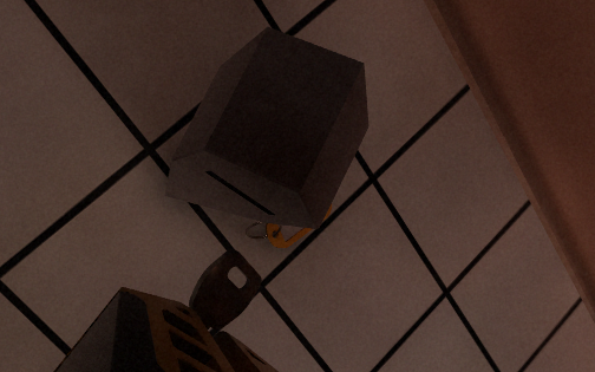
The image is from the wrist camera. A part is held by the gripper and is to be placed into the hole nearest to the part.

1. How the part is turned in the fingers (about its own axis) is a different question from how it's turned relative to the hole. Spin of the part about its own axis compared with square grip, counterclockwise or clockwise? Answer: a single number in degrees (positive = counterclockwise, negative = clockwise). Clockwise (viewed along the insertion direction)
-25
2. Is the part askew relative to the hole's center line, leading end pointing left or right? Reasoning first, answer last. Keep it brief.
Leading end at (249, 263)
20 mm back along its center line: (208, 312)
If it were straight, that would be at (220, 320)
The difference has a component of 14.3 px left
At about 3.26 px/mm, that's 14.3 / 3.26 = 4.4 mm
Its rear end leans asin(4.4 / 20) = 13° that way, so its leading end points right
Final answer: Right
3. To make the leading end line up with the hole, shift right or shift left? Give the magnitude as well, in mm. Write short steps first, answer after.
Leading end at (249, 263), hole at (241, 194)
Gap along the axis ≈ 17.4 mm
Pushed straight in, it lands at (273, 215)
Its miss has a component of 37.6 px right
Scale that way ≈ 3.26 px/mm
Offset = 37.6 / 3.26 = 11.5 mm
Final answer: Left, 11.5 mm
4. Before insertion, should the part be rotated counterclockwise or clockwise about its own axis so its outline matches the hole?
Counterclockwise
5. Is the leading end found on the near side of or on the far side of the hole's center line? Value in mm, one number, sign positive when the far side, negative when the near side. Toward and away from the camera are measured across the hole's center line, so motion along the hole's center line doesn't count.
7.0
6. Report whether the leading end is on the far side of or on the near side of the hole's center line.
Far side
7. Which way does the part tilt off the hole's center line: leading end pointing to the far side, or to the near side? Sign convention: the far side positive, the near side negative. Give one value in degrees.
3
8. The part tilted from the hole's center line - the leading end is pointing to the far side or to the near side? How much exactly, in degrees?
Far side, 3°
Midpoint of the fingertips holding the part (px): (192, 330)
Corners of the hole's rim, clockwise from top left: (204, 171), (210, 170), (276, 215), (268, 214)
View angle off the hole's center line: 74°
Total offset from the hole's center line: 13.5 mm
